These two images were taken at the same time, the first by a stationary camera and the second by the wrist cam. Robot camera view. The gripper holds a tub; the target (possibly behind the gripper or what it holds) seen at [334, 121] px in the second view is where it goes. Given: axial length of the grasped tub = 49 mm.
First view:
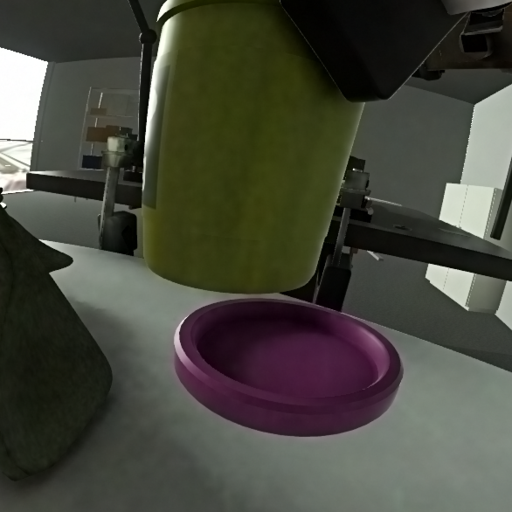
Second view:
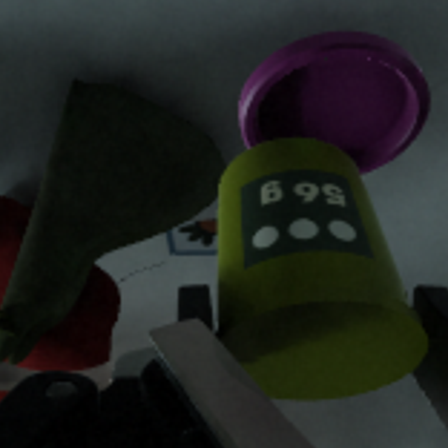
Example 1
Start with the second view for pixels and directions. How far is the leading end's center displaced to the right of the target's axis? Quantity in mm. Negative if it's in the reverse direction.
-14.7
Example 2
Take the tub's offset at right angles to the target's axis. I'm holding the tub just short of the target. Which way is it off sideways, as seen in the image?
Left.
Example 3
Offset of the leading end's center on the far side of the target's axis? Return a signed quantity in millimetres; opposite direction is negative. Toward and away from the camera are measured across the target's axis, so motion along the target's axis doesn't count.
7.0
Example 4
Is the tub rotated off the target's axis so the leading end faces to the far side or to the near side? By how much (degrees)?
1° to the near side
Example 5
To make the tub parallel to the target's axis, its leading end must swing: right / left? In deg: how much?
1° left
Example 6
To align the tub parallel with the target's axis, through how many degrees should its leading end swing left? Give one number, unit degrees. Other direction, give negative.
1
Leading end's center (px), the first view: (229, 264)
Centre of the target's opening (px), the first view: (292, 338)
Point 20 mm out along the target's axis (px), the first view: (307, 248)
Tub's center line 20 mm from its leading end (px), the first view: (240, 171)
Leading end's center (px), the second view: (288, 184)
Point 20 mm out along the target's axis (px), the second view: (346, 177)
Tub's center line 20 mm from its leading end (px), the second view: (296, 246)
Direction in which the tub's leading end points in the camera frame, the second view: [0.00, -0.75, 0.66]
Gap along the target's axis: 13.1 mm
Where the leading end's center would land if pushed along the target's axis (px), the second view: (283, 148)
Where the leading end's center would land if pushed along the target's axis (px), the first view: (223, 320)
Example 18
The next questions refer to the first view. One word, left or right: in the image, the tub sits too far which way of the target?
left
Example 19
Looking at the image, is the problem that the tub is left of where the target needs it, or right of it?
It's left of it.
